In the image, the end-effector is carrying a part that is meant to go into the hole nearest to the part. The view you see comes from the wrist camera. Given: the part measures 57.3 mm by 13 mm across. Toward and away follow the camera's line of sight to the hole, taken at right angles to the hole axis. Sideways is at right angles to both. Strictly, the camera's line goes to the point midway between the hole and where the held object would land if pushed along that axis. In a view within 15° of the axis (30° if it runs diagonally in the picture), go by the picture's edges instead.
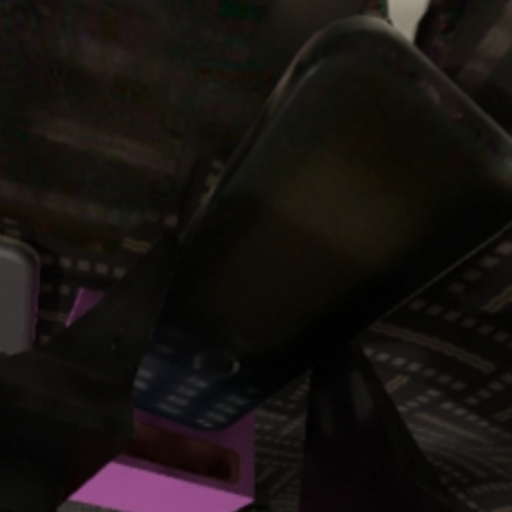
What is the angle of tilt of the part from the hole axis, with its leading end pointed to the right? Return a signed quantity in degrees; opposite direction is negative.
-3.8
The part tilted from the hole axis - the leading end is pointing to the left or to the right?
left
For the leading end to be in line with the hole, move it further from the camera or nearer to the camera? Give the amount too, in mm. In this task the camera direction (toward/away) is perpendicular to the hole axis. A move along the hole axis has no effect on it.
9.9 mm nearer
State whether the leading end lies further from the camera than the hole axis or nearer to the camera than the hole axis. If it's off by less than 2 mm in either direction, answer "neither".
further
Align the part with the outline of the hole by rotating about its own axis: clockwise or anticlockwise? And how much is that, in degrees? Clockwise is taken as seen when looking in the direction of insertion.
0.5 degrees anticlockwise
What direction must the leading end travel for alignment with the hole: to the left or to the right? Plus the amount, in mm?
14.3 mm right
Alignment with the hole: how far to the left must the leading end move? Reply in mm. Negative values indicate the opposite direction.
-14.3
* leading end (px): [158, 405]
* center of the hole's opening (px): [167, 448]
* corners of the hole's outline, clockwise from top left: [100, 411], [232, 451], [230, 482], [91, 444]
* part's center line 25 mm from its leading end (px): [186, 376]
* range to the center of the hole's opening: 17.1 cm
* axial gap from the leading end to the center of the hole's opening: 3.7 mm
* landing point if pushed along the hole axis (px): [155, 409]
